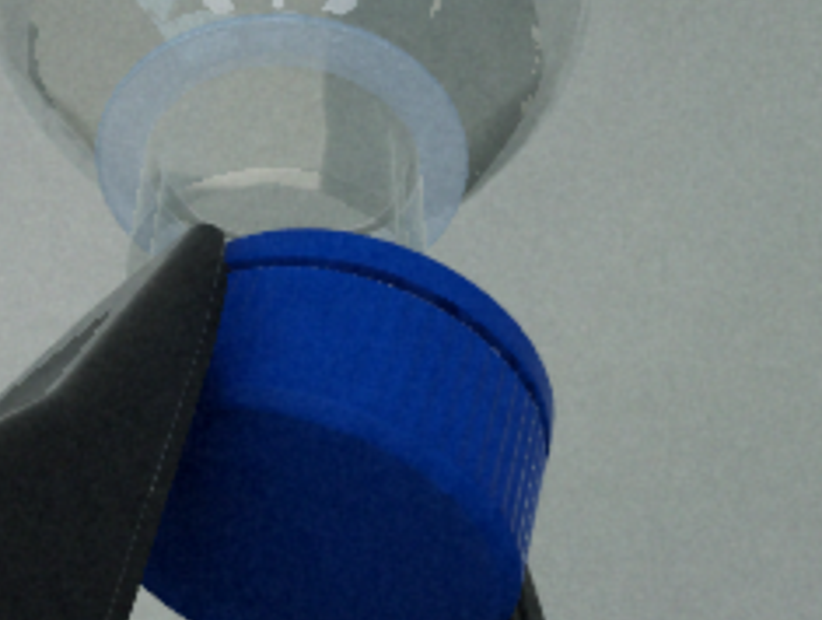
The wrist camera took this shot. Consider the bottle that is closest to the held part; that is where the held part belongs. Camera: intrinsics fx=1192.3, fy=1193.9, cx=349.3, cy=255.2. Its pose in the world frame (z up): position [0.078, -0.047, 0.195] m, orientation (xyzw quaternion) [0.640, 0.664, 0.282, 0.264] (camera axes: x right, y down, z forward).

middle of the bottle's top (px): (278, 281)
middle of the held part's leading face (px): (349, 385)
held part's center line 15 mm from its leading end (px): (291, 552)
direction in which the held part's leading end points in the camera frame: [0.25, -0.64, 0.73]
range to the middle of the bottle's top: 9.4 cm
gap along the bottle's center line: 9.6 mm
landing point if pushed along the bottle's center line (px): (348, 290)
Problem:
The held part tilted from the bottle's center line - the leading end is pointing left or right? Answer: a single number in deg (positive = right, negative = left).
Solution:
15
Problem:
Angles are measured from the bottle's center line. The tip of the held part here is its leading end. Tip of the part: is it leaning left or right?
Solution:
Right.
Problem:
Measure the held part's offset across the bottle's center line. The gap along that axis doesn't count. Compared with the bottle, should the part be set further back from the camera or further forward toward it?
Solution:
Further forward
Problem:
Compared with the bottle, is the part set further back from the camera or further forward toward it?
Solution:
Further back
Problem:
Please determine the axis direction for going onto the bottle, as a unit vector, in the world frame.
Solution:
[0.00, 0.00, -1.00]
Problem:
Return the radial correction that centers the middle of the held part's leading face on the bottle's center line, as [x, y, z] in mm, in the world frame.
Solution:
[-0.8, -5.6, 0.0]
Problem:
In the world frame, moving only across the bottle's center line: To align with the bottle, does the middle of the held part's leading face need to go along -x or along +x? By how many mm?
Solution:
-x, 0.8 mm
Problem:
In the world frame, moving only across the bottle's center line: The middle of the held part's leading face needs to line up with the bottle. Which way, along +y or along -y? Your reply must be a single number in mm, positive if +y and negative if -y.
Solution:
-5.6
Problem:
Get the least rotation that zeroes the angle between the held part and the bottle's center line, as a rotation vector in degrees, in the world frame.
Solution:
[-15, 3, 0]
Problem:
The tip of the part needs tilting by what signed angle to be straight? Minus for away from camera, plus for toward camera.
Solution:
+4°
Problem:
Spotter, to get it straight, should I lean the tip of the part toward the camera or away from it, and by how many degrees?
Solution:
Toward the camera, 4°
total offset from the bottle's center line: 5.6 mm
